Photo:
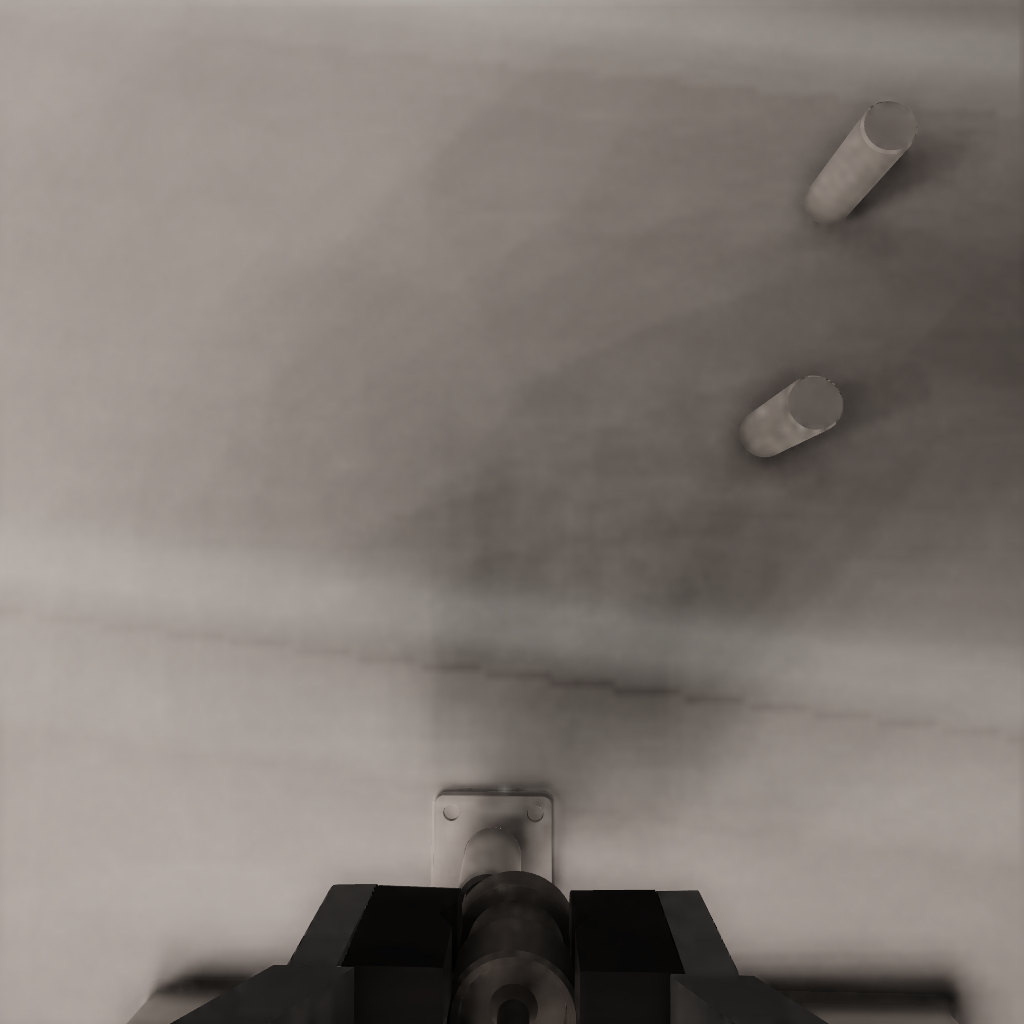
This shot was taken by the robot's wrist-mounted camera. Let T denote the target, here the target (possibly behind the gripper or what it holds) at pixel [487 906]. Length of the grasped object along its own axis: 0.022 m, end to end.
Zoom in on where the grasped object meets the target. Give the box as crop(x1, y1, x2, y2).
crop(450, 814, 660, 1024)
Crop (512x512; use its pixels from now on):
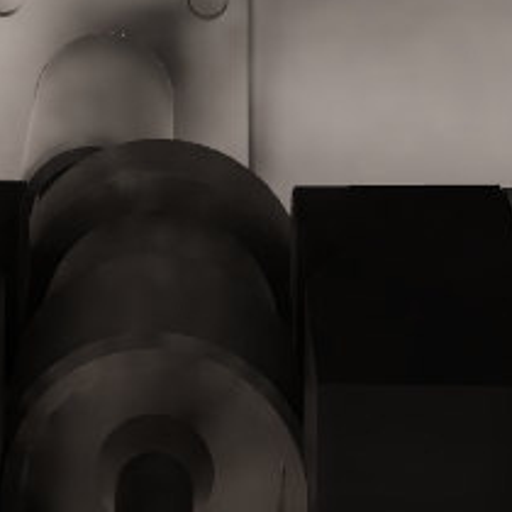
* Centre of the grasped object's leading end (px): (161, 279)
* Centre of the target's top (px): (91, 224)
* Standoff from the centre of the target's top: 1.3 mm
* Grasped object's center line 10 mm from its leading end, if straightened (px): (158, 395)
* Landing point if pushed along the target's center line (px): (161, 266)
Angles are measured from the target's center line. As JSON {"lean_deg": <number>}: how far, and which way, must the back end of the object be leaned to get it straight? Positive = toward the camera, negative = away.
{"lean_deg": 5}
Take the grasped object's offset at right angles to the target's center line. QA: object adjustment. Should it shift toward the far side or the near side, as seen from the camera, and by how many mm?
Near side, 1.8 mm
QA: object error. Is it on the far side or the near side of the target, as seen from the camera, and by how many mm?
Far side, 1.8 mm
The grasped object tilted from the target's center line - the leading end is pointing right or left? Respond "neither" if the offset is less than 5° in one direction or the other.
neither
